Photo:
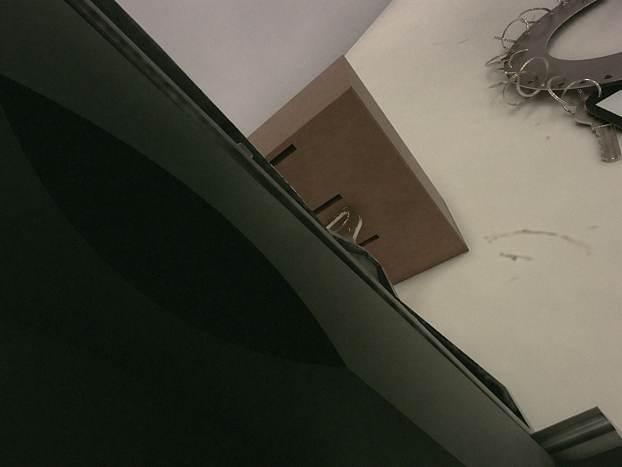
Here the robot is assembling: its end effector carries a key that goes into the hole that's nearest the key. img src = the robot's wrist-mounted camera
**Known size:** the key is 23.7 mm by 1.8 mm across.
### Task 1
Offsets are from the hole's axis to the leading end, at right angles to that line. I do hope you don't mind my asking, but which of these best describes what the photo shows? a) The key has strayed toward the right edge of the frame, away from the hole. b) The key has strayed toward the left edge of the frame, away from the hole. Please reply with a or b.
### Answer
a
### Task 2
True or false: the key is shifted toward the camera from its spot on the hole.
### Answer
True
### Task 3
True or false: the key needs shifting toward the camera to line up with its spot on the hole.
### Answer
False
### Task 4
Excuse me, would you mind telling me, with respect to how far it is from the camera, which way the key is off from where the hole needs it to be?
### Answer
Too near the camera
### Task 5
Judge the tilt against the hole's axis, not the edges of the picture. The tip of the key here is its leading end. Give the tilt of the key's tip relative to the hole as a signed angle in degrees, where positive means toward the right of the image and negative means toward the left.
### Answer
-10.8°
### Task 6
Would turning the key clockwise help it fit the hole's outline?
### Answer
Yes.
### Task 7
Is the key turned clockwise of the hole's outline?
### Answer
No.
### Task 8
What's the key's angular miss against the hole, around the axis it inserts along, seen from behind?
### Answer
5.9 degrees counterclockwise
